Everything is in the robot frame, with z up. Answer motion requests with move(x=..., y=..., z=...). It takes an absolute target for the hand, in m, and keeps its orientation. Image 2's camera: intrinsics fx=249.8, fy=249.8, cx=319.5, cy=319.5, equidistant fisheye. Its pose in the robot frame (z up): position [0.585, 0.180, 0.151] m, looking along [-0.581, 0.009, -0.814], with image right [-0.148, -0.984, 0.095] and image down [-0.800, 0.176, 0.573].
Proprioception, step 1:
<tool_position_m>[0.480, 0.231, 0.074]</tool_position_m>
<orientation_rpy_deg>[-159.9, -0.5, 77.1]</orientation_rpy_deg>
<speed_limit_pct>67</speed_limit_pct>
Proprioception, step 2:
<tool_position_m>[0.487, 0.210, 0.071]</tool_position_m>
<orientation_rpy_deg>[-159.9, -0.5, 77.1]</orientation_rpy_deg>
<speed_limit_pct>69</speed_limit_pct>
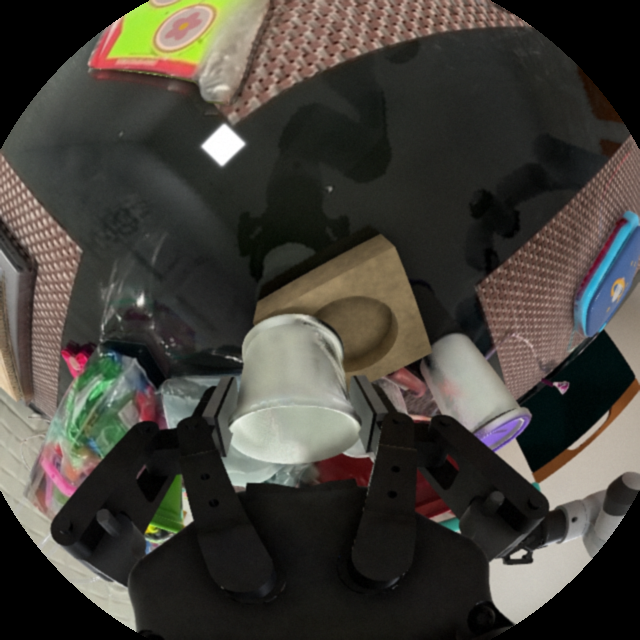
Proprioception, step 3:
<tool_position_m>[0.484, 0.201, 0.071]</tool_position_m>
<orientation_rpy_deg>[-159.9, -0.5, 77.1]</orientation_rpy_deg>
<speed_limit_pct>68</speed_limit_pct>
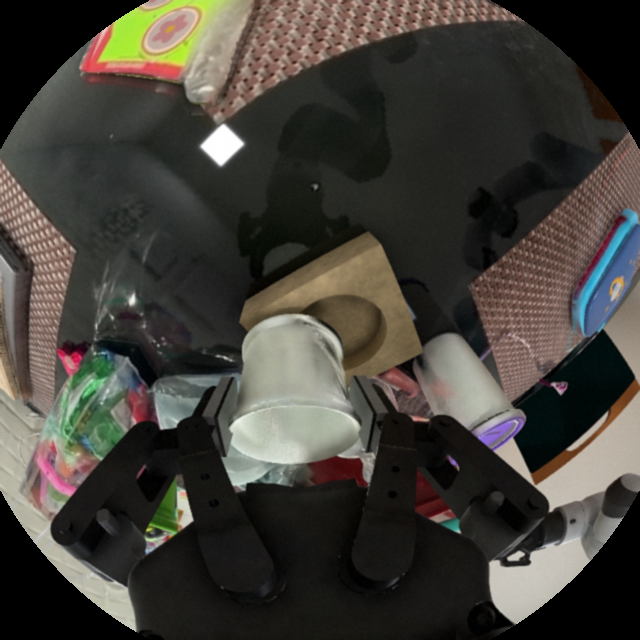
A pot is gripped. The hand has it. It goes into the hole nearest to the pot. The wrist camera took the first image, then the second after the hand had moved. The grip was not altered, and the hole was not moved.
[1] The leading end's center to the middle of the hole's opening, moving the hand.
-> move(x=0.484, y=0.170, z=0.064)
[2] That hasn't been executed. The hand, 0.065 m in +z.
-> move(x=0.484, y=0.201, z=0.136)
